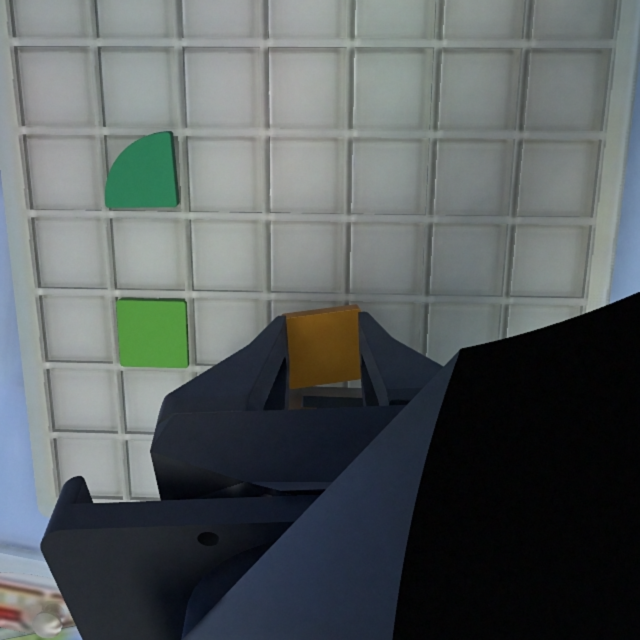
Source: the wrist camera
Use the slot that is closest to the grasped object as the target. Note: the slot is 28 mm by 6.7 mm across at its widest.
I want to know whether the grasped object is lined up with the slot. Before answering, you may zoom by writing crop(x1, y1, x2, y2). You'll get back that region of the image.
crop(220, 240, 460, 480)
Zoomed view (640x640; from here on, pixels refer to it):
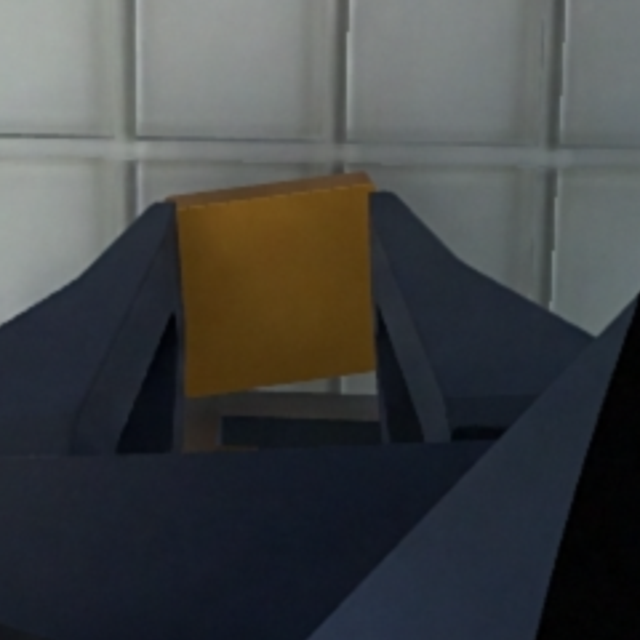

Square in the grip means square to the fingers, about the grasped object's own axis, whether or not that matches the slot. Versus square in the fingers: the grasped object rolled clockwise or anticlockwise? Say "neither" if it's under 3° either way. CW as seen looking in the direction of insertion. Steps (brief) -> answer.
Across its leading end, its midline runs from (181, 390) to (381, 362)
Square in the fingers, that would run from (180, 382) to (384, 370)
So it's rolled about 10° anticlockwise
Answer: Anticlockwise

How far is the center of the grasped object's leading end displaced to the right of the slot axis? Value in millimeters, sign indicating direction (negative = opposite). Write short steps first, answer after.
Leading end at (282, 376), slot at (331, 434)
Gap along the axis ≈ 2.1 mm
Pushed straight in, it lands at (282, 390)
Its miss has a component of 49.7 px to the left
Scale that way ≈ 7.96 px/mm
Offset = 49.7 / 7.96 = 6.2 mm
Answer: -6.2

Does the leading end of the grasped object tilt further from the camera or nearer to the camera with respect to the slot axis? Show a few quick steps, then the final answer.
If it were straight, the grasped object would be seen about 57° from end-on
It's seen about 61° from end-on
Its rear end leans 61 - 57 = 4° further from the camera, so its leading end points nearer to the camera
Answer: Nearer

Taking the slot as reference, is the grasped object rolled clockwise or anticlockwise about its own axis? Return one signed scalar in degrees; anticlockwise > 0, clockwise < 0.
14

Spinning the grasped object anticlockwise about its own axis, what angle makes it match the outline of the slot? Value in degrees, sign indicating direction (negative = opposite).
-14

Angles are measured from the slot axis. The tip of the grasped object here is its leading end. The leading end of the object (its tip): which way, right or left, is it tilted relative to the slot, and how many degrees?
Right, 4°

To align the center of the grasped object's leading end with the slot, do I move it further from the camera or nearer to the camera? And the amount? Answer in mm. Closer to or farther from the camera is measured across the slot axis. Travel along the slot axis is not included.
9.7 mm nearer

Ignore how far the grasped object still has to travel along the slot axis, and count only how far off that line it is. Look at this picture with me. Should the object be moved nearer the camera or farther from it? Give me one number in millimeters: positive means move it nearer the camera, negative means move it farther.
+9.7 mm
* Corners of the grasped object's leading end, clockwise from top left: (179, 382), (377, 353), (386, 370), (183, 399)
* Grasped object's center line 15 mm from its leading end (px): (274, 270)
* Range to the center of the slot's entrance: 22.4 cm
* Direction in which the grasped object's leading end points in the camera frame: [0.07, 0.91, 0.41]
